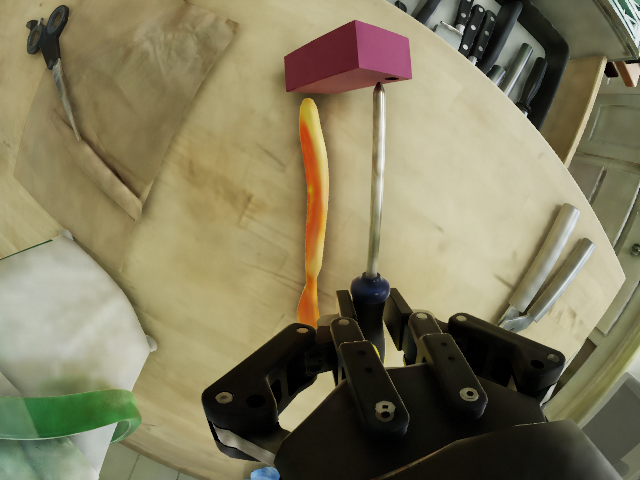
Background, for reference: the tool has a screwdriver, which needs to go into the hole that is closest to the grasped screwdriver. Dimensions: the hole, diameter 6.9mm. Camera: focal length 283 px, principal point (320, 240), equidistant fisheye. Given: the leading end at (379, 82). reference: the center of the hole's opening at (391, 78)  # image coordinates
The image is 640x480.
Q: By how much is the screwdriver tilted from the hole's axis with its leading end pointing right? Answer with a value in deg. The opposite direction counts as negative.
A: 3

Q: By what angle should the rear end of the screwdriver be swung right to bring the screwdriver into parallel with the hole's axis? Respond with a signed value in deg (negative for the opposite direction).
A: 3
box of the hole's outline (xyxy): [384, 77, 399, 80]
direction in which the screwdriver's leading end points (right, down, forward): [-0.01, -0.94, -0.35]
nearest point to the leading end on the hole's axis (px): (392, 82)
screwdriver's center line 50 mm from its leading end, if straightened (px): (383, 185)
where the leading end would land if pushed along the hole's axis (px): (379, 79)
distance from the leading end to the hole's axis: 0.60 cm
